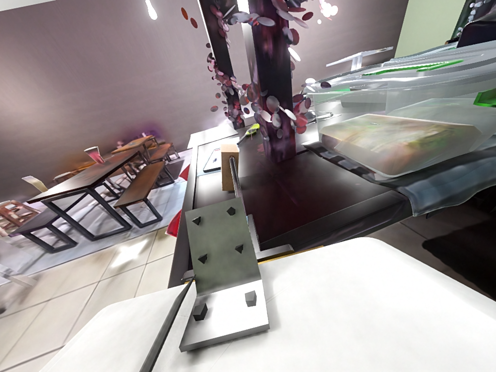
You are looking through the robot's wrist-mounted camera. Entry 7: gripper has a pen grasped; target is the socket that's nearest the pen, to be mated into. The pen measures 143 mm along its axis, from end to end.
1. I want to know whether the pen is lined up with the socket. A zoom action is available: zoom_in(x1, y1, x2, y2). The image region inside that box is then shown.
zoom_in(190, 130, 290, 230)
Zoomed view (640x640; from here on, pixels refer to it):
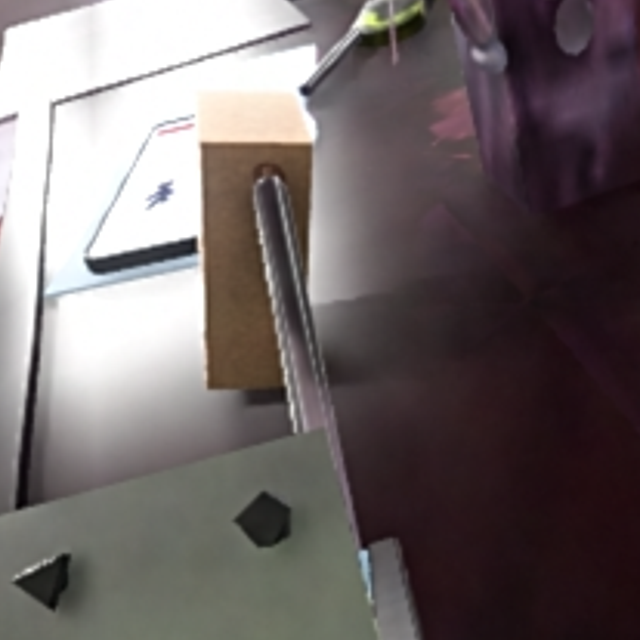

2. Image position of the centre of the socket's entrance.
(267, 180)

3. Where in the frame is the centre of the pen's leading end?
(268, 185)

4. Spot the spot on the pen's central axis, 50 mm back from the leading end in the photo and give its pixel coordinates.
(298, 339)

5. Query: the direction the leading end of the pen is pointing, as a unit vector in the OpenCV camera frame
[-0.20, -0.82, 0.54]

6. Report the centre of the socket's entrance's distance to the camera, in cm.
25.4 cm

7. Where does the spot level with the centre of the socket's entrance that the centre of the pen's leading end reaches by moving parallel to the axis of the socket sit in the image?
(267, 177)

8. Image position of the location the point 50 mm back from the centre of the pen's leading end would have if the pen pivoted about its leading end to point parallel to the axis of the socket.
(288, 269)

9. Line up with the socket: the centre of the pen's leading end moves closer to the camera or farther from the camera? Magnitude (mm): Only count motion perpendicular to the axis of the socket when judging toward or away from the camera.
farther, 0.7 mm

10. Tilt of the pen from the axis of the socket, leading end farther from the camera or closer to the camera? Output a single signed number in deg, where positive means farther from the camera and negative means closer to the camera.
-24

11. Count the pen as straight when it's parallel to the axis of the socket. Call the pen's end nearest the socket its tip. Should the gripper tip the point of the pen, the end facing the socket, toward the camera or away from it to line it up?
Away from it
